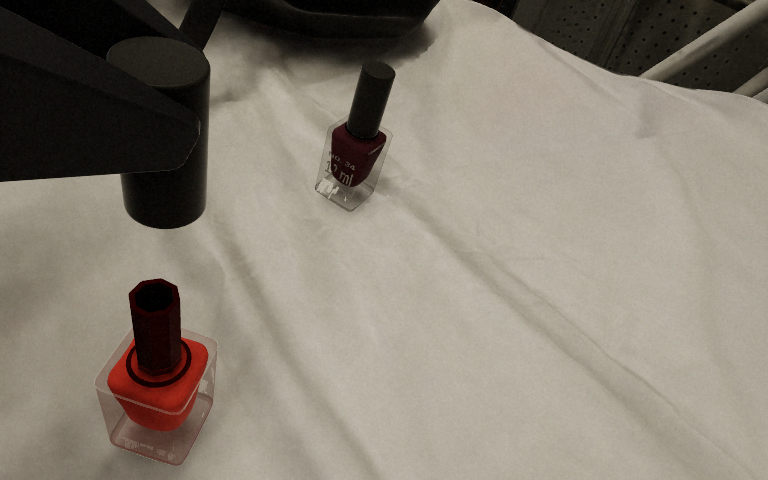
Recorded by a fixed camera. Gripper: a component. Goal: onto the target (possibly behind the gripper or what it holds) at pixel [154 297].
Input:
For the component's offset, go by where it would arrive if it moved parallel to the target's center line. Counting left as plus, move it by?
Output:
3.8 mm

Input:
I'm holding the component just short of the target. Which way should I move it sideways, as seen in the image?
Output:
Left.

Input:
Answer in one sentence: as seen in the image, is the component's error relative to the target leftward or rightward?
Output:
Its error is rightward.

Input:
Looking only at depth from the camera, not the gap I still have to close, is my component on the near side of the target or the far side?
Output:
It's on the far side.

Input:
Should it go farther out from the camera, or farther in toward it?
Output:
Farther in toward the camera, 1.1 mm.

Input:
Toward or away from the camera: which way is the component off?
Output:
Away from the camera
